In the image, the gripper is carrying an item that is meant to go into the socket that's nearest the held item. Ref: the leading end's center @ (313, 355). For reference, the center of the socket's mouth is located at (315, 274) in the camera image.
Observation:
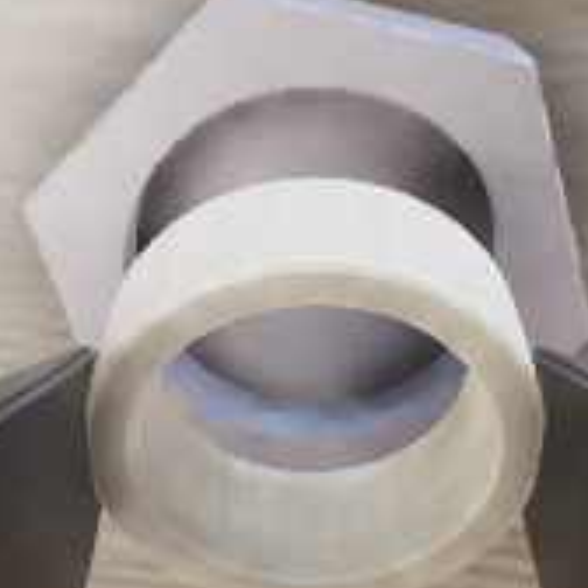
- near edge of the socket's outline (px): (315, 85)
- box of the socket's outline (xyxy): [123, 86, 507, 440]
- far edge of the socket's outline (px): (315, 441)
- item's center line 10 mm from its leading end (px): (314, 421)
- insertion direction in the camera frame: [0.00, -0.31, 0.95]
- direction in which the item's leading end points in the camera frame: [-0.01, -0.49, 0.87]
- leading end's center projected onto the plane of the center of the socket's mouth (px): (313, 292)
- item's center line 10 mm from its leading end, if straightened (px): (313, 404)
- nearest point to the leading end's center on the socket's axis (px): (315, 335)

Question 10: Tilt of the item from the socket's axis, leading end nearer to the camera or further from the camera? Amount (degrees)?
nearer, 11°

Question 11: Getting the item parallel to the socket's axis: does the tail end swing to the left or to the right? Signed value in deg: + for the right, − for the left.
-1

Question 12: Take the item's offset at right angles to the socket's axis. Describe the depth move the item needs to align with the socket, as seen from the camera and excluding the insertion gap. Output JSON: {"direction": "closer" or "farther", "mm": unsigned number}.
{"direction": "closer", "mm": 2}
